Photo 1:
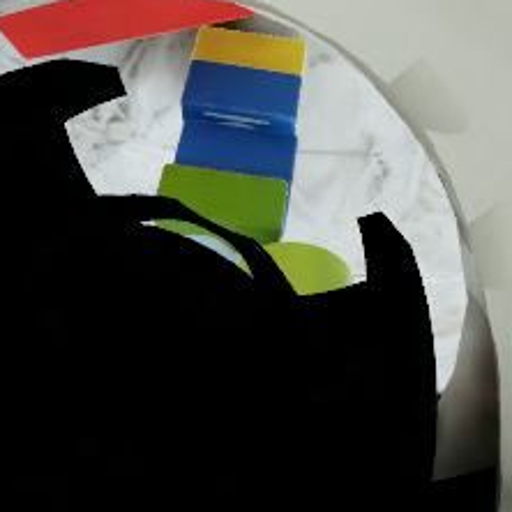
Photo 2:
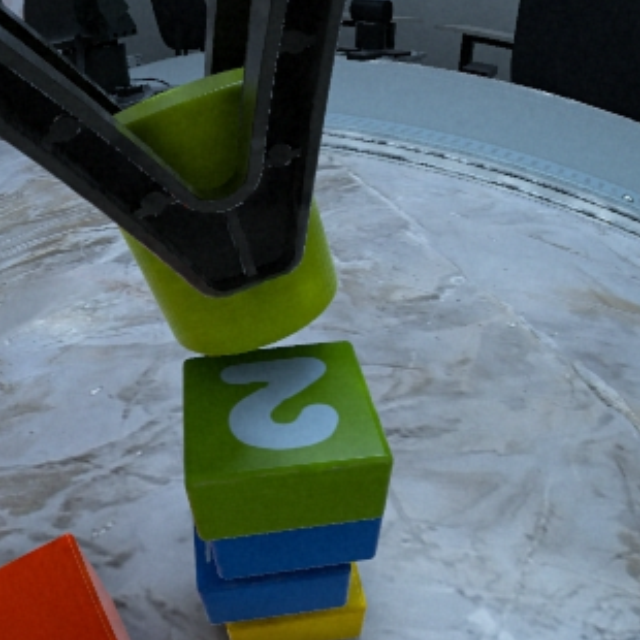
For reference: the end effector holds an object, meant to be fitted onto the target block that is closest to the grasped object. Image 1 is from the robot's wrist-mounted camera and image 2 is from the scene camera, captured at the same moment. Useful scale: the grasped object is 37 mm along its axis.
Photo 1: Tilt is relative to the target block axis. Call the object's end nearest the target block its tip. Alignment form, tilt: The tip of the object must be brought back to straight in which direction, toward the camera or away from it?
The tip must be brought back 15° toward the camera.

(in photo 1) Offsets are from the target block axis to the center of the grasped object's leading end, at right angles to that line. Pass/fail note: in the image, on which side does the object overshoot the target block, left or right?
Right

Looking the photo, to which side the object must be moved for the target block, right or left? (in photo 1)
Left

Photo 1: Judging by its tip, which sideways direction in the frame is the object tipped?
Left
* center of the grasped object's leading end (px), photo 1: (292, 281)
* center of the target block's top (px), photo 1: (218, 253)
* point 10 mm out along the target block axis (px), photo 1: (210, 290)
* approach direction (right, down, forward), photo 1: [0.11, -0.89, 0.45]
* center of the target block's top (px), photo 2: (278, 400)
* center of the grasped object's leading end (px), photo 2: (255, 305)
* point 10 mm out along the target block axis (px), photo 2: (275, 346)
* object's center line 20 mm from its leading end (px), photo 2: (213, 199)
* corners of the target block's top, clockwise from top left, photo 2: (180, 356), (351, 336), (398, 458), (184, 487)
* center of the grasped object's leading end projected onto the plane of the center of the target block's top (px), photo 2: (257, 331)
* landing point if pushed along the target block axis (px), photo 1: (295, 261)
